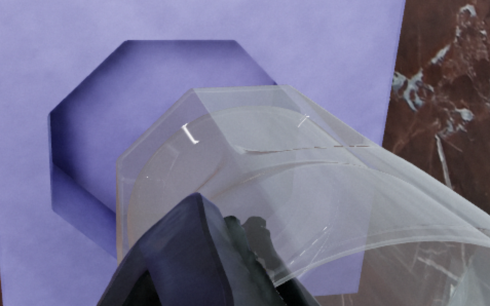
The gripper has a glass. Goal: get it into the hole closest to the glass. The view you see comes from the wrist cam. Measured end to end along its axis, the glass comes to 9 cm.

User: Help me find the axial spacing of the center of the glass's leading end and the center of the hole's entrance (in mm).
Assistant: 18.5 mm

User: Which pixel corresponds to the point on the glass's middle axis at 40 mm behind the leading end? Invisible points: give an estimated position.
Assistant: (279, 278)

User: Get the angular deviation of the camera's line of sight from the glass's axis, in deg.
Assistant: 32°

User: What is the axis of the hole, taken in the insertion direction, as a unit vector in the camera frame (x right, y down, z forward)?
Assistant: [-0.20, -0.44, 0.88]

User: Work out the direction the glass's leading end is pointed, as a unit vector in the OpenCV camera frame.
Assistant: [-0.26, -0.42, 0.87]

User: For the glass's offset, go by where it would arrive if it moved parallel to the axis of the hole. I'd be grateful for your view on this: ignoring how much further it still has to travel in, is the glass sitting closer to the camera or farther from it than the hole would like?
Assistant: farther

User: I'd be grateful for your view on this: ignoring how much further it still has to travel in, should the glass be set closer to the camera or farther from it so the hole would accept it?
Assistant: closer

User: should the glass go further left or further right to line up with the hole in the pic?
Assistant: further left

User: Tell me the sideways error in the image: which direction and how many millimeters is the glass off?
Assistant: Right, 10.9 mm

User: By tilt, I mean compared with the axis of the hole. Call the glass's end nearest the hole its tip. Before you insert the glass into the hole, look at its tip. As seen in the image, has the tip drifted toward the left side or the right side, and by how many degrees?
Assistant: The left side, 4 degrees

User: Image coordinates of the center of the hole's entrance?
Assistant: (176, 159)

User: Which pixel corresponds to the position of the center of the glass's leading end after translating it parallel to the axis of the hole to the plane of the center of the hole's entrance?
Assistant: (218, 161)
